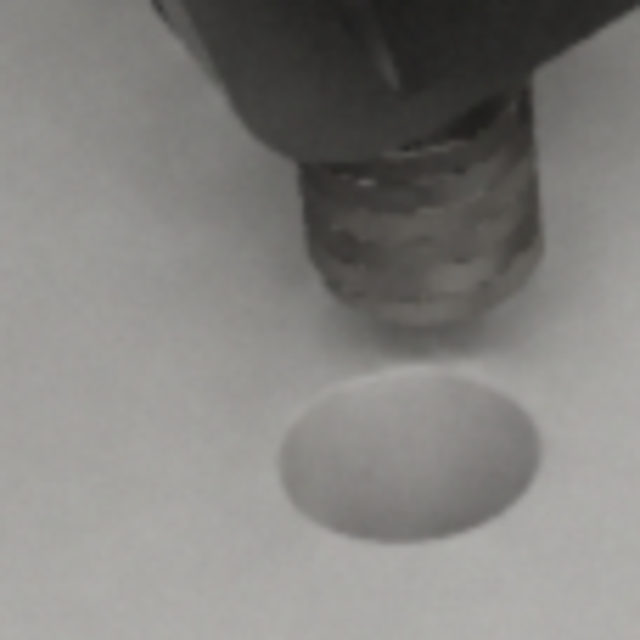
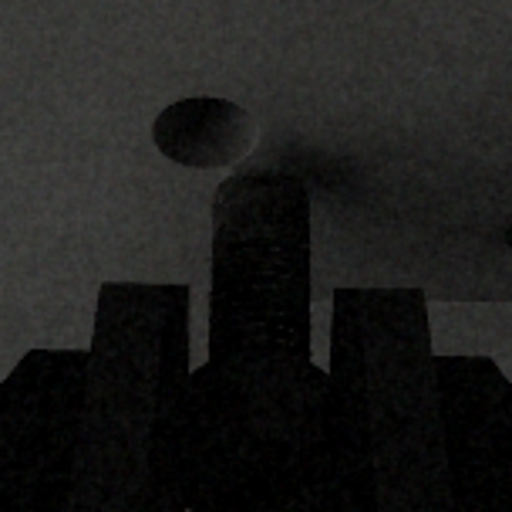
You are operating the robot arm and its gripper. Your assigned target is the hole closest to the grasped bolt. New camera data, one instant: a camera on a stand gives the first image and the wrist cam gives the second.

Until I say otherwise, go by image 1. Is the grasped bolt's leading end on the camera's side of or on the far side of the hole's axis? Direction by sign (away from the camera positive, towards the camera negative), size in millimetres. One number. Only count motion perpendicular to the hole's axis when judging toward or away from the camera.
+5.7

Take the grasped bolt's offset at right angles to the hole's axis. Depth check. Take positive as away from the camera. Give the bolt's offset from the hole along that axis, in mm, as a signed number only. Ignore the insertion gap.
+5.7

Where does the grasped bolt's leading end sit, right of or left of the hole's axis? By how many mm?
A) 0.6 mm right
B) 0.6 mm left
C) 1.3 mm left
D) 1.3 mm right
D

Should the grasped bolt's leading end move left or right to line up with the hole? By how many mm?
1.3 mm left
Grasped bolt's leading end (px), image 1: [425, 249]
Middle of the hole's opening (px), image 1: [408, 452]
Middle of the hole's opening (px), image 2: [206, 134]
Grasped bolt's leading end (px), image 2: [261, 199]
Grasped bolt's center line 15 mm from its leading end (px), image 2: [259, 342]
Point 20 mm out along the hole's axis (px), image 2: [199, 323]
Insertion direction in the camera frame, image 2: [-0.02, -0.71, 0.71]
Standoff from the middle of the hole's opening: 4.4 mm
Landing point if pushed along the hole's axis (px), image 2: [261, 160]
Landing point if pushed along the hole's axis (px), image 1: [434, 343]

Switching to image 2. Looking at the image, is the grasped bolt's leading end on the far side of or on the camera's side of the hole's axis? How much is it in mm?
3.3 mm to the far side

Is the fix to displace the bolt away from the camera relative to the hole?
No

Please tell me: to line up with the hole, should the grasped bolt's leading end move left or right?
Left

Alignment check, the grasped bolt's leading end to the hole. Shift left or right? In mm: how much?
4.9 mm left
